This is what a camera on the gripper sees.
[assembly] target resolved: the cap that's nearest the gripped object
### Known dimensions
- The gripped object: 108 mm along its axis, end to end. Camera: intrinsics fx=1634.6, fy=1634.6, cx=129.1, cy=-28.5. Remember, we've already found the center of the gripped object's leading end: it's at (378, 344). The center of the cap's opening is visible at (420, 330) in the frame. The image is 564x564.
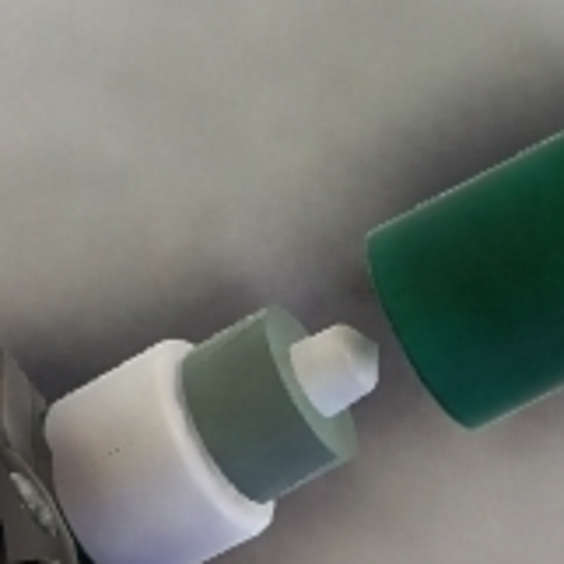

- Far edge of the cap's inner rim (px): (440, 320)
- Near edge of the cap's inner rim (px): (399, 341)
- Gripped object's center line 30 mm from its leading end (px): (92, 498)
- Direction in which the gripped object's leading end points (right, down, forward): [0.81, -0.52, -0.26]

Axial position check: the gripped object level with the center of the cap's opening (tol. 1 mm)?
No
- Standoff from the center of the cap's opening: 3 mm
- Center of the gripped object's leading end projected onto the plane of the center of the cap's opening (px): (412, 327)
